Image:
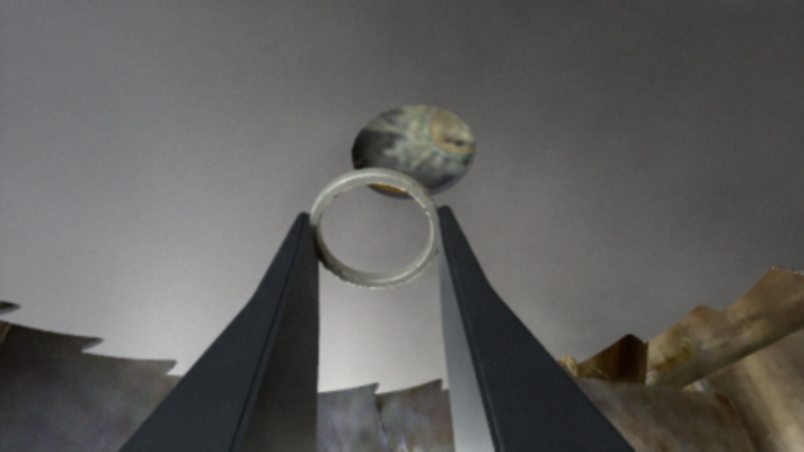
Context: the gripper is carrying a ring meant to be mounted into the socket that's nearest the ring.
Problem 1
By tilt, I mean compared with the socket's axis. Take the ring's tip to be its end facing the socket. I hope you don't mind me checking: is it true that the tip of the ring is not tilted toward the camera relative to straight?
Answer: Yes
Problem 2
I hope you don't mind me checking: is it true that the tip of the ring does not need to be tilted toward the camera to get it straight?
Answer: No
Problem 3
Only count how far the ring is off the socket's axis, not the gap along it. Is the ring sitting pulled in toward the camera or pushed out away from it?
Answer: Pushed out away from the camera, 6 mm.
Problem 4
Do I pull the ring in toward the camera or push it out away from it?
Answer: Pull it in toward the camera, 6 mm.
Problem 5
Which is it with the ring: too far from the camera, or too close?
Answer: Too far from the camera, 6 mm.
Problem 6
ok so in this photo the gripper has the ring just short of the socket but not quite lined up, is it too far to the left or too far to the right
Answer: too far to the left
